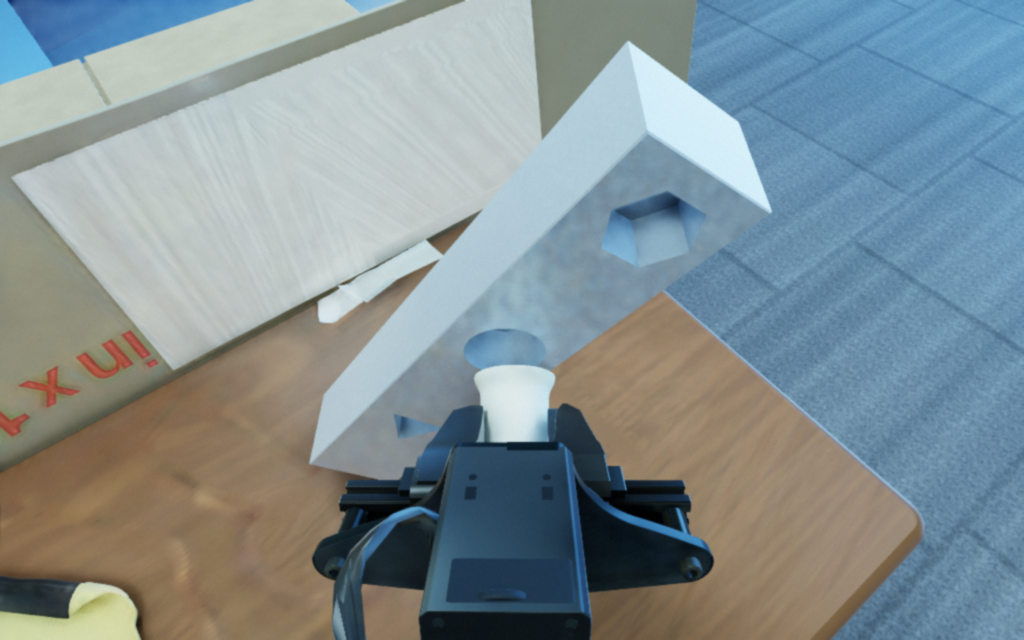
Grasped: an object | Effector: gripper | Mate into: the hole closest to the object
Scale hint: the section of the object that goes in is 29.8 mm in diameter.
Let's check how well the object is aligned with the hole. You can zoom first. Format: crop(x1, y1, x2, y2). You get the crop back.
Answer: crop(430, 310, 590, 470)
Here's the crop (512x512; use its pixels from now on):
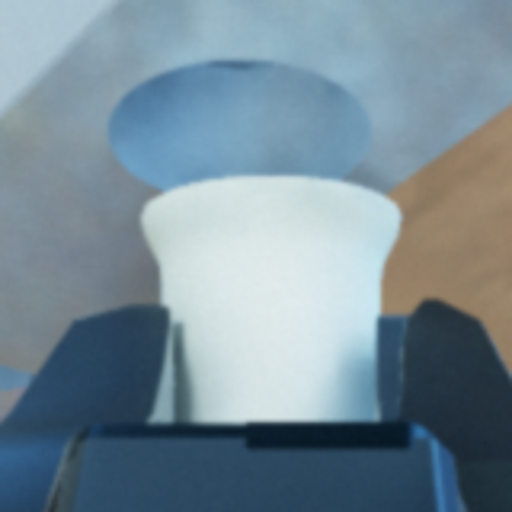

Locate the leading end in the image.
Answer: (271, 216)

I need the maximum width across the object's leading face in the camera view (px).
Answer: 258 px

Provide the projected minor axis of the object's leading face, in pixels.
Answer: 78 px

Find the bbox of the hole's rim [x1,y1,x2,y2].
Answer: [107, 59, 371, 204]

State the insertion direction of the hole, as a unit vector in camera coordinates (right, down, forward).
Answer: [0.00, -0.81, 0.59]

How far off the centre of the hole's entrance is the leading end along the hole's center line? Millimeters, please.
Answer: 9.8 mm

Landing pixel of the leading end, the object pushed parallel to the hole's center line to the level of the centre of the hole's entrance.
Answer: (270, 144)

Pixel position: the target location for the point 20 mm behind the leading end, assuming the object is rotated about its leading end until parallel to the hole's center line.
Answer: (271, 374)

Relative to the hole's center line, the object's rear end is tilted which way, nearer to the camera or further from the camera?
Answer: further

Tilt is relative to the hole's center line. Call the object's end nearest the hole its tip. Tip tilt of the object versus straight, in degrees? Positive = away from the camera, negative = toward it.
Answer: -13°

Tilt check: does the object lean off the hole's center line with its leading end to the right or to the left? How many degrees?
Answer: 0°

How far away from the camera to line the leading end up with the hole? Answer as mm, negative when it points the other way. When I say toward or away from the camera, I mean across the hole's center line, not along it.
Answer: -1.9

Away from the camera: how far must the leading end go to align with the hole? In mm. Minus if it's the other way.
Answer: -1.9
